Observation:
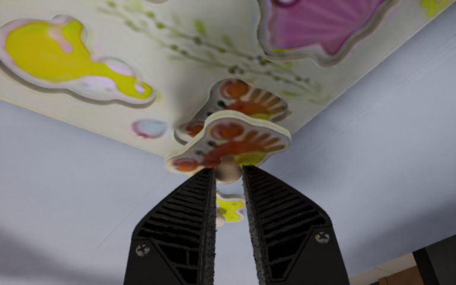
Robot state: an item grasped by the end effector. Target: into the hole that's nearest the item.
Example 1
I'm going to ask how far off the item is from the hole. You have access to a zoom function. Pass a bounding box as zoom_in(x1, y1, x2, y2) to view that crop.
zoom_in(120, 10, 340, 230)
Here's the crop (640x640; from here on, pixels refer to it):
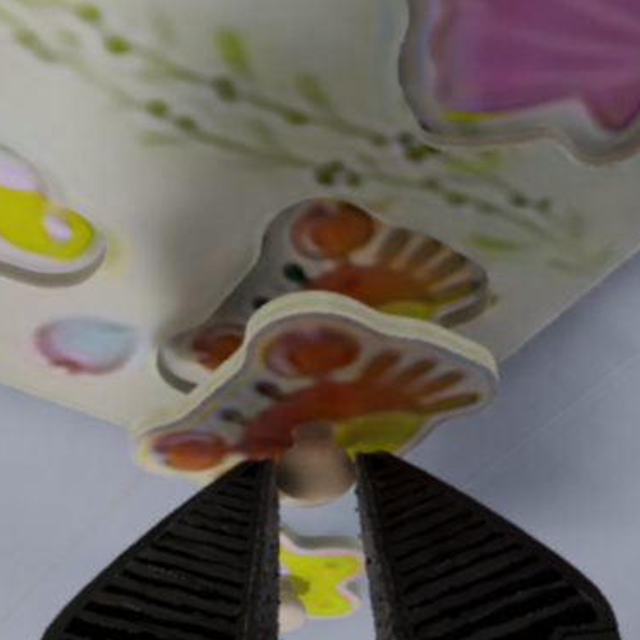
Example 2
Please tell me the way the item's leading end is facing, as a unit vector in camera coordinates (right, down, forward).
[-0.05, -0.85, 0.52]
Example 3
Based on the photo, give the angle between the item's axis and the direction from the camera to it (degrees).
59.4
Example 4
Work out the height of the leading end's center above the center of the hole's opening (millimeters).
23.0
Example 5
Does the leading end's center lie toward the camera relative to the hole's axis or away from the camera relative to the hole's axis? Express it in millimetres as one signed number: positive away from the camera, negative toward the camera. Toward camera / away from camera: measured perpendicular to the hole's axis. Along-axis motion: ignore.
-7.3
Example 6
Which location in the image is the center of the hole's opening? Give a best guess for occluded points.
(317, 332)
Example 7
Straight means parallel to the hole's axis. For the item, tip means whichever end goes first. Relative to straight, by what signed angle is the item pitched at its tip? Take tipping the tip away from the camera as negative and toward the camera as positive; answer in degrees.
+7.8°
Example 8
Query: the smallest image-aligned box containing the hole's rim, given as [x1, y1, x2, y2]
[159, 201, 489, 437]
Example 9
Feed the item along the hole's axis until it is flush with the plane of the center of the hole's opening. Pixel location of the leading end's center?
(299, 305)
